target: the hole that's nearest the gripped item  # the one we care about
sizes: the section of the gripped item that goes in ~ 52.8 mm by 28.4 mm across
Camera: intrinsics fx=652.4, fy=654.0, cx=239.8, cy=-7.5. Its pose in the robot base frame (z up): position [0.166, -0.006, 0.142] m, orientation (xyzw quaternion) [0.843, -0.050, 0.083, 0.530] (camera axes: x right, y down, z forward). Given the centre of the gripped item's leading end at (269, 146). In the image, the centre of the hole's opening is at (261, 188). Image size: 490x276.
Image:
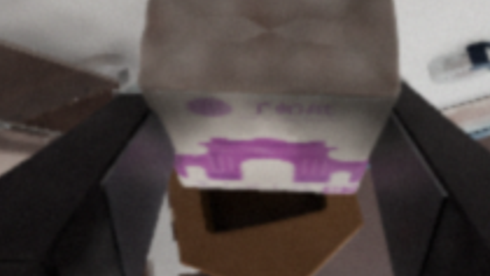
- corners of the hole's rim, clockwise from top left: (195, 167), (313, 142), (329, 210), (206, 236)
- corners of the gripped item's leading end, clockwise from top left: (187, 101), (353, 107), (357, 195), (179, 188)
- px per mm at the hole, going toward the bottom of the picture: 2.4
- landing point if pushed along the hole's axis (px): (278, 191)
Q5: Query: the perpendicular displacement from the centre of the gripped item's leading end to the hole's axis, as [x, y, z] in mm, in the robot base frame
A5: [-7.1, -0.6, -2.7]
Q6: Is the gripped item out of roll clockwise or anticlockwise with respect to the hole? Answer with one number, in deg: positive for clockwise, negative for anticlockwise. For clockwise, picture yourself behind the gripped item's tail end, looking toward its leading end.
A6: 14
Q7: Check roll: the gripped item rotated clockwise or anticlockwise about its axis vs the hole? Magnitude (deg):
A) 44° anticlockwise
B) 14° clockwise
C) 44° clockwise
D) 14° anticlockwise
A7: B
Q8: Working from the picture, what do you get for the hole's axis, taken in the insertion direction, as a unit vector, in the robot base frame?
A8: [0.09, -1.00, 0.00]
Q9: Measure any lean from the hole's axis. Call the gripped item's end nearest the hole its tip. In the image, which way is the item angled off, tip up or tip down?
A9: Tip down
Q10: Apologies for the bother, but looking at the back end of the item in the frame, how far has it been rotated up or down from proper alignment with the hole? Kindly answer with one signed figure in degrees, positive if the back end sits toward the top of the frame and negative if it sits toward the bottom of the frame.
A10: +6°
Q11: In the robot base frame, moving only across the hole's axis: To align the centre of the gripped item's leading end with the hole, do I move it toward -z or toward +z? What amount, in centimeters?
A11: 0.3 cm -z
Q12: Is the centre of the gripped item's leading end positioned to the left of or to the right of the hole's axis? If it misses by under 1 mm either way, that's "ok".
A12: right
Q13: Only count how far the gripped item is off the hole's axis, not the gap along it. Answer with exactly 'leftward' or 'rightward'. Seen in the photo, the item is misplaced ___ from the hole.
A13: rightward
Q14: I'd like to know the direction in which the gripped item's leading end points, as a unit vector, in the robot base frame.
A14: [0.02, -1.00, 0.10]
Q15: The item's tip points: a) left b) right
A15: a
